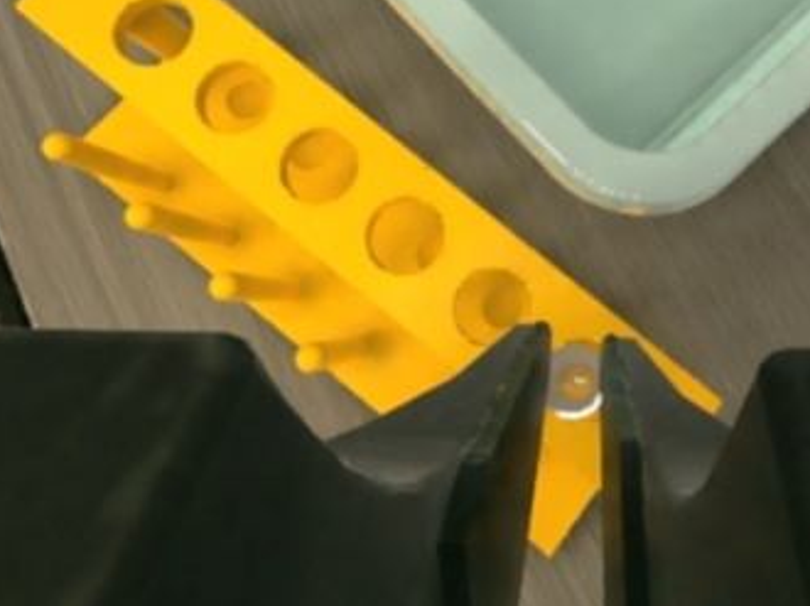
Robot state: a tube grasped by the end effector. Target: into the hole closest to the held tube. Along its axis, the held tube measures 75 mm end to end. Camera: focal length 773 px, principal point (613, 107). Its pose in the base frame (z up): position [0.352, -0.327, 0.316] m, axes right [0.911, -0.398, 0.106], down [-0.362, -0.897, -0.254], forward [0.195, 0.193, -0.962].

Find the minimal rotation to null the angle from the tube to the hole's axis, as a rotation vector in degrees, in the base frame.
[6, 2, 0]
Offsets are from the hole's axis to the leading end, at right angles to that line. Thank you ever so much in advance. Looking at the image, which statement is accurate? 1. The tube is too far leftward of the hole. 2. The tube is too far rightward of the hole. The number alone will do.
1
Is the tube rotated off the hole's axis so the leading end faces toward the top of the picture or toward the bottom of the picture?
down
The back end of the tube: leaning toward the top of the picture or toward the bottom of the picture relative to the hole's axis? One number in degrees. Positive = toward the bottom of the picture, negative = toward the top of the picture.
-5
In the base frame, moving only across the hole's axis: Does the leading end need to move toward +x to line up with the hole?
yes
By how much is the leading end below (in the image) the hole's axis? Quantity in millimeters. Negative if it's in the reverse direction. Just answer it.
0
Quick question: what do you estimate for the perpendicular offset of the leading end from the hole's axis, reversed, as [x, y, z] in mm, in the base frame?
[1.9, -0.9, 0.0]
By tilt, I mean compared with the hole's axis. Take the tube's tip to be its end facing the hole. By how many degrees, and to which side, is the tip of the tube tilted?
4° to the right
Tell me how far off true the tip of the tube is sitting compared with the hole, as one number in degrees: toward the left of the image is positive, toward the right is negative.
-4°
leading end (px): (578, 382)
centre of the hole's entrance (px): (583, 379)
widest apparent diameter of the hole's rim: 83 px
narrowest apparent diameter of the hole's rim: 78 px
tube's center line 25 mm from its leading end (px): (576, 381)
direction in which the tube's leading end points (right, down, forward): [-0.03, 0.34, 0.94]
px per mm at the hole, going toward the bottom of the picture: 3.8
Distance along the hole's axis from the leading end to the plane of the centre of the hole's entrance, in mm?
Unclear from nearly end-on: roughly 0 to 23 mm. A look from the side would help.
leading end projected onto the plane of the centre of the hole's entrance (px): (576, 379)
